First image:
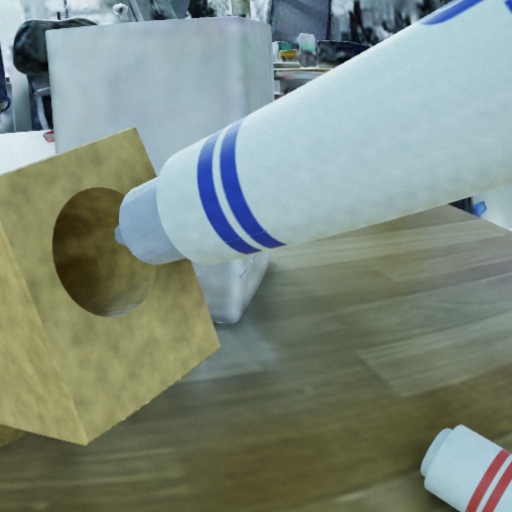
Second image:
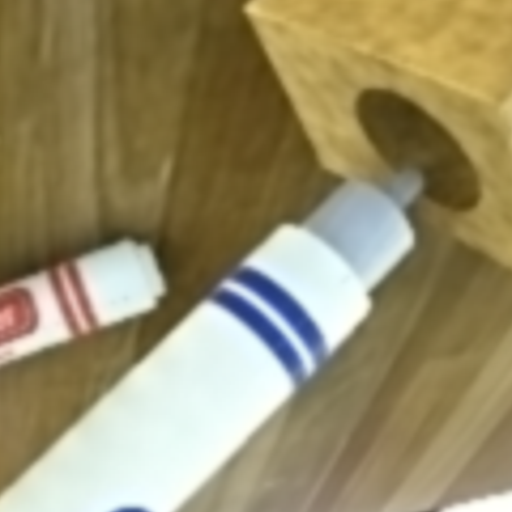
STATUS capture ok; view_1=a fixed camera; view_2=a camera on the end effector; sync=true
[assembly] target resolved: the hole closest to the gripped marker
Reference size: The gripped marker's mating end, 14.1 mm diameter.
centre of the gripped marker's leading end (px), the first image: (119, 236)
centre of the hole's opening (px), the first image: (108, 251)
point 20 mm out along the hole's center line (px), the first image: (206, 223)
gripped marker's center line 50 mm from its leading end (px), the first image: (440, 109)
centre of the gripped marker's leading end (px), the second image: (418, 173)
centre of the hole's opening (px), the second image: (417, 150)
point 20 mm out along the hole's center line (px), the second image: (309, 261)
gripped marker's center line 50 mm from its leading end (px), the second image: (125, 468)
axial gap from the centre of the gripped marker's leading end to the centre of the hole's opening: 2.1 mm
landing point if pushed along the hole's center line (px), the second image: (428, 162)
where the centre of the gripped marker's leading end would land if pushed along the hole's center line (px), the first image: (110, 238)
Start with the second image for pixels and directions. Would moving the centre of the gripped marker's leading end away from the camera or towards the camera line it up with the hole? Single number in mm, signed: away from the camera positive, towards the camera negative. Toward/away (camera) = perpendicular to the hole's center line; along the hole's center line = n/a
-0.1
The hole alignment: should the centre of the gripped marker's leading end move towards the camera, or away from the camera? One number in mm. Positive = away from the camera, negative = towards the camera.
-0.1
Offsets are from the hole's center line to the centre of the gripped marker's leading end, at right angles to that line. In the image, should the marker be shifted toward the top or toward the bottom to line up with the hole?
Toward the top
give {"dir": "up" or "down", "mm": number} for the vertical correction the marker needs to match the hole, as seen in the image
{"dir": "up", "mm": 2.0}
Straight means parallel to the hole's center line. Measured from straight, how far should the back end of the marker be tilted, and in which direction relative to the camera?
4°, away from the camera
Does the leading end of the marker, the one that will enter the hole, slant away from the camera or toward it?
away
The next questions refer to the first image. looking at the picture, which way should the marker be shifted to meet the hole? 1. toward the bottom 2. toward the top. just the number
1
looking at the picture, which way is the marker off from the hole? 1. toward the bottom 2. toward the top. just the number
2
